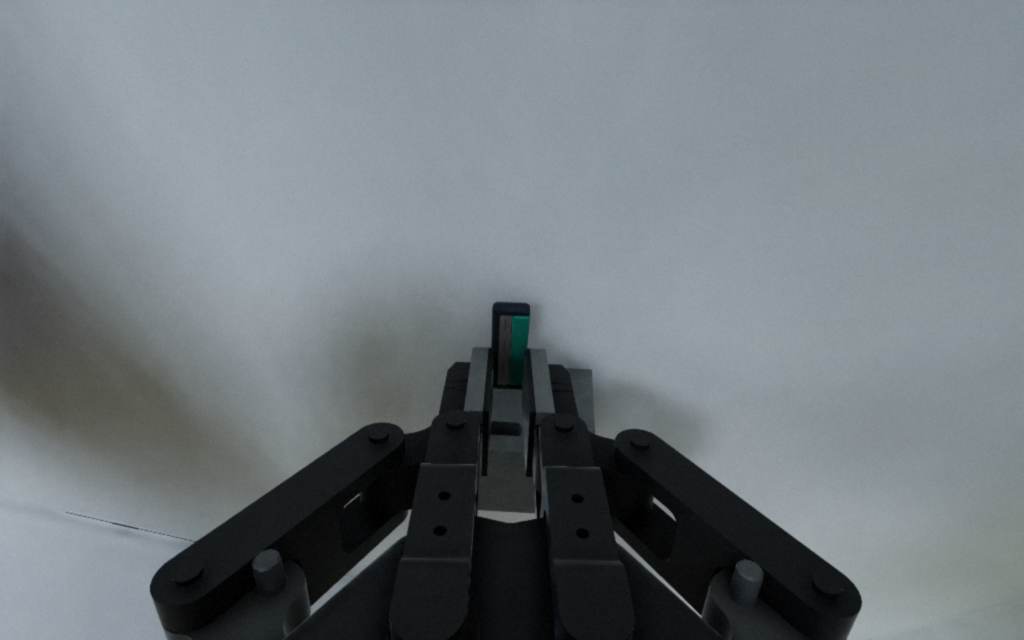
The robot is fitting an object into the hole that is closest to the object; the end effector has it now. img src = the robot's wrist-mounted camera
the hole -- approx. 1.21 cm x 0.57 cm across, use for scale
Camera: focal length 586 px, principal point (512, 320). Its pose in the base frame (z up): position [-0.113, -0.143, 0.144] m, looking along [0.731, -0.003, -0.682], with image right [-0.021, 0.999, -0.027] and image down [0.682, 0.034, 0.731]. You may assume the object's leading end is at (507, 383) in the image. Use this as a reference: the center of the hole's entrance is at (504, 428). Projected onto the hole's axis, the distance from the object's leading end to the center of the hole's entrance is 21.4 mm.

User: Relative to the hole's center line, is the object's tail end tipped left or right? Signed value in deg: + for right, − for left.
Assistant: 1.0
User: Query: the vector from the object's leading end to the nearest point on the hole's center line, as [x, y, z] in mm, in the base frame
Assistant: [0.0, -0.3, 4.1]
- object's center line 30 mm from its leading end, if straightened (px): (508, 324)
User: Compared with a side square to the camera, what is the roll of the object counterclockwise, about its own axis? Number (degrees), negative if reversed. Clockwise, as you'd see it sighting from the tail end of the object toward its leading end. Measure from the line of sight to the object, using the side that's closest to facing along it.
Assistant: 0.7
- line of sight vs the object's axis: 35.9°
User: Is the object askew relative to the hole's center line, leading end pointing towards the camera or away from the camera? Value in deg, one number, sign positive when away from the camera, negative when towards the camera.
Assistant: 0.9
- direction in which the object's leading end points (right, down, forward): [-0.04, 0.67, 0.74]
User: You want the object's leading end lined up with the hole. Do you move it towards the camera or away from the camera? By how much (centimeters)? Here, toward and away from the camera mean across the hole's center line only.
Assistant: towards, 0.41 cm
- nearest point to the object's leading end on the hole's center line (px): (505, 393)
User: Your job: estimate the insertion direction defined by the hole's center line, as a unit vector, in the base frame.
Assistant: [1.00, 0.00, 0.00]
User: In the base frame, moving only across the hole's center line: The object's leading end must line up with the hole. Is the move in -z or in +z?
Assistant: +z
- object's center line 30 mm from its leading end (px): (510, 325)
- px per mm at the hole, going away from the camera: 2.4
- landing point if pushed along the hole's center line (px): (506, 418)
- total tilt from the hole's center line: 1.4°
